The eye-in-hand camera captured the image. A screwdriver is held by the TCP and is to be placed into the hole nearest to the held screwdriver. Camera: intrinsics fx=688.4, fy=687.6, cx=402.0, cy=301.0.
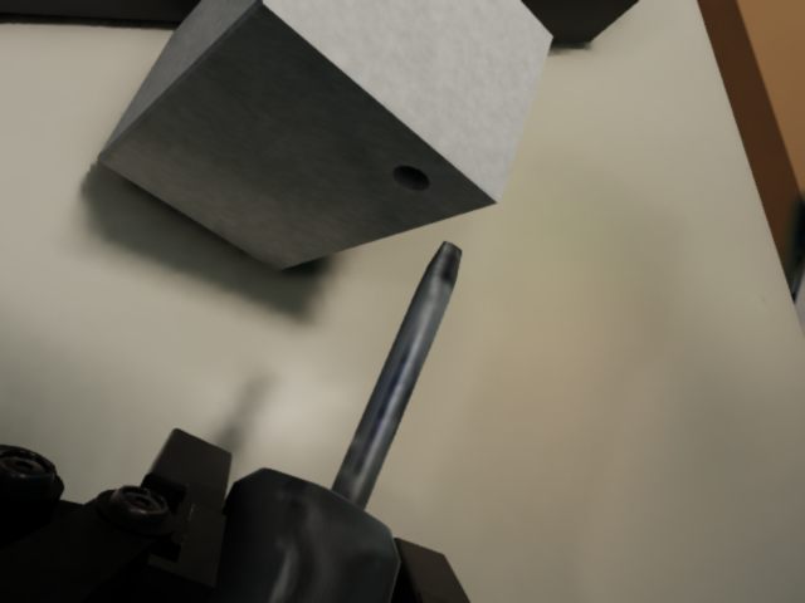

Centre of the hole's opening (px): (411, 178)
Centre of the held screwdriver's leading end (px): (453, 246)
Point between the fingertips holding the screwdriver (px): (285, 542)
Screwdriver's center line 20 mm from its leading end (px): (402, 364)
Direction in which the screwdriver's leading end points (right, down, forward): [0.38, -0.85, 0.38]
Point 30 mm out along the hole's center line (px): (346, 345)
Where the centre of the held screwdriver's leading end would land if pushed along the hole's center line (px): (473, 186)
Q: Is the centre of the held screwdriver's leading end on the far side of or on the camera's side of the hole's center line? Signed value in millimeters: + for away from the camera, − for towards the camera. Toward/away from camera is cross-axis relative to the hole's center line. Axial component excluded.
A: -4.0
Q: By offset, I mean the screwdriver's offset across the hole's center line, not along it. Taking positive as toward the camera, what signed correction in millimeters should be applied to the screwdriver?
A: -4.0 mm
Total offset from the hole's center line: 10.5 mm
